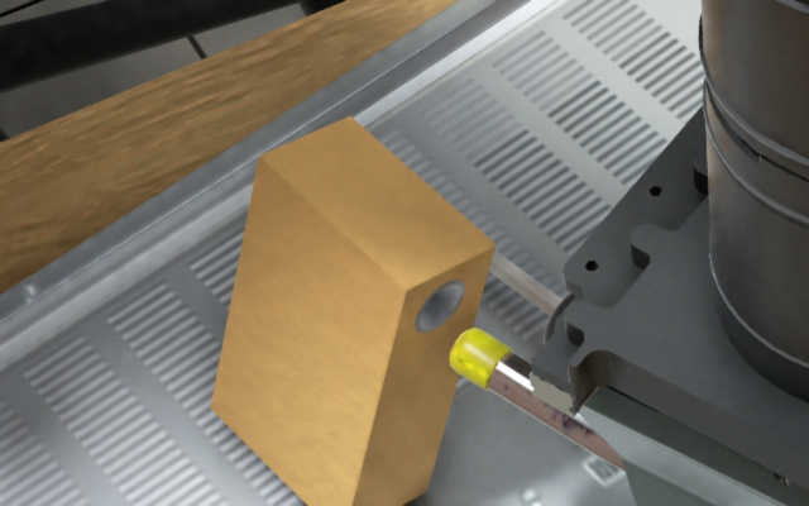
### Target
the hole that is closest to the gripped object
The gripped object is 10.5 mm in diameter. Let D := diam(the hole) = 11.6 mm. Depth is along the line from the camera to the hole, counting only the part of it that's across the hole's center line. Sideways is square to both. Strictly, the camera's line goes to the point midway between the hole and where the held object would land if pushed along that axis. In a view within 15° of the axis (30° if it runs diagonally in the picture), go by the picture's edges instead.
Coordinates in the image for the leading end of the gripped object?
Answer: (459, 345)

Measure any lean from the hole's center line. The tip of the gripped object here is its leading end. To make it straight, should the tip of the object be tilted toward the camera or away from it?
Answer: The tip should be tilted 7° away from the camera.

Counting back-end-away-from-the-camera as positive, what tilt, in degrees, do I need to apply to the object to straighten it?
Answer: -7 degrees

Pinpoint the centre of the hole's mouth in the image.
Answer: (440, 306)

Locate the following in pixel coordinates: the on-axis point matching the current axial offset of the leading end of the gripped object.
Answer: (468, 332)

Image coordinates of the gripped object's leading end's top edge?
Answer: (472, 325)

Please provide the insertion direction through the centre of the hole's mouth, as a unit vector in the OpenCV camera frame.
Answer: [-0.66, -0.59, 0.46]

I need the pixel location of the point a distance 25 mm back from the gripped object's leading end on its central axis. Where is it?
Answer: (556, 405)

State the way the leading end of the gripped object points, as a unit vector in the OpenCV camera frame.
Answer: [-0.80, -0.49, 0.35]

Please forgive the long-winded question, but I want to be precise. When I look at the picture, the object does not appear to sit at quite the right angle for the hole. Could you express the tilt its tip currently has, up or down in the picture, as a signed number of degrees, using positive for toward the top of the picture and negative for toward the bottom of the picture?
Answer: -10°

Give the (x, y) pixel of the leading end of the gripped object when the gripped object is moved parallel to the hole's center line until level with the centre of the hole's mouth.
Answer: (431, 319)

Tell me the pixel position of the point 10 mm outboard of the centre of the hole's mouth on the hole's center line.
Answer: (471, 334)

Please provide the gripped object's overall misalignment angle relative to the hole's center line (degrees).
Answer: 12°
